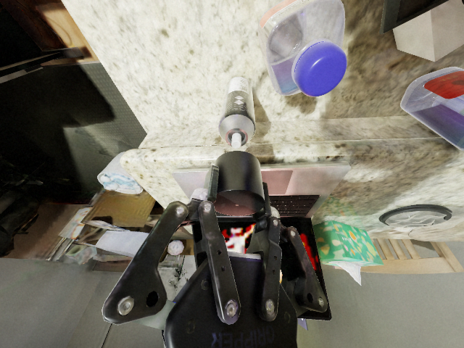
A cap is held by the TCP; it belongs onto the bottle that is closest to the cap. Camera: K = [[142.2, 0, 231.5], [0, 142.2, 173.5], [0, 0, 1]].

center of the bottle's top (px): (236, 145)
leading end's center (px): (237, 167)
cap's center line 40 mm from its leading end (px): (237, 198)
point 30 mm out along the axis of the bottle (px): (235, 163)
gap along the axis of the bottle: 30.8 mm
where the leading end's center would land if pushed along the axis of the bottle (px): (237, 149)
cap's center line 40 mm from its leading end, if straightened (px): (236, 199)
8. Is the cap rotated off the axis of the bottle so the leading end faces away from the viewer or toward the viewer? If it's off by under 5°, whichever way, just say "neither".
neither
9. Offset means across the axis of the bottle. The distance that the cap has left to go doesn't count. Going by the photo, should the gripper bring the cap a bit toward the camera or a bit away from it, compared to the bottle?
A bit toward the camera, 6.7 mm.
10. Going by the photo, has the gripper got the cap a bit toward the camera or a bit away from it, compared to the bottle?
A bit away from the camera, 6.7 mm.
